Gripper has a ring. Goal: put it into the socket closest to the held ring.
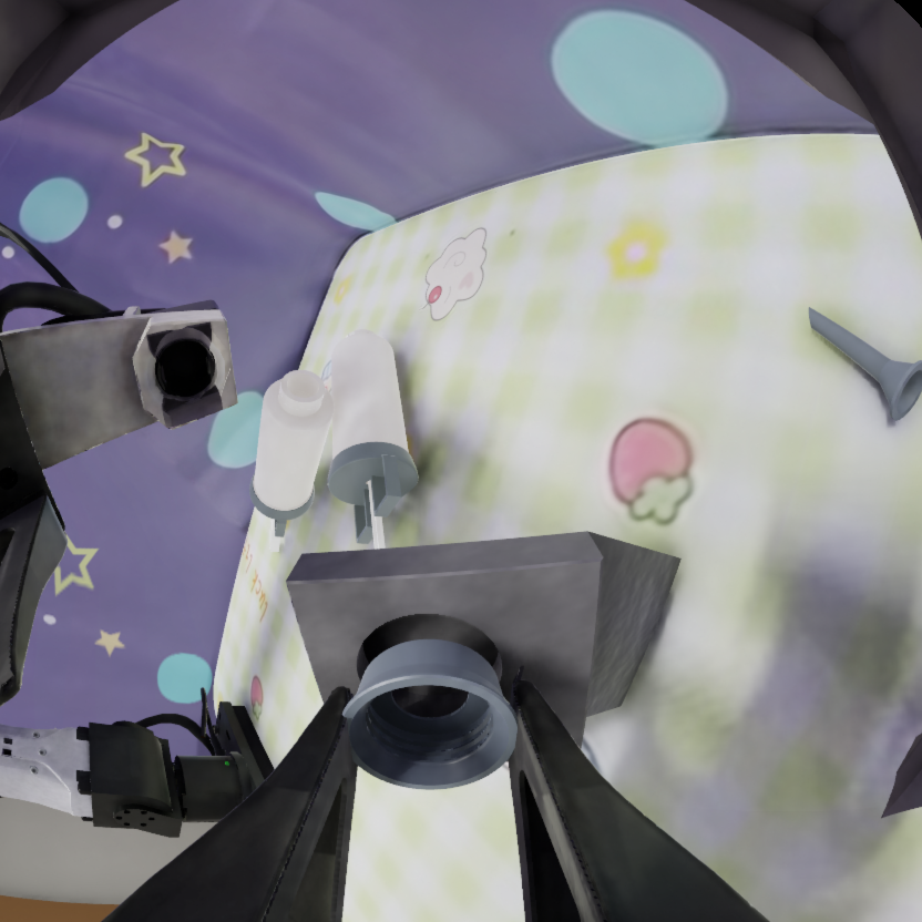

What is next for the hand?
It's lined up and straight, so guide it straight in.
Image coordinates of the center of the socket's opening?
[428, 672]
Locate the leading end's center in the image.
[430, 690]
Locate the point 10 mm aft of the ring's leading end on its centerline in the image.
[429, 722]
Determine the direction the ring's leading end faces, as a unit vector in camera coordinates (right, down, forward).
[0.02, -0.33, 0.94]
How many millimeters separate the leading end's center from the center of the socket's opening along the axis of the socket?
6.3 mm
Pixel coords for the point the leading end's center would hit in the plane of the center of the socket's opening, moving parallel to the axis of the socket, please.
[431, 672]
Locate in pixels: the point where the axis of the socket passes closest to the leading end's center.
[427, 690]
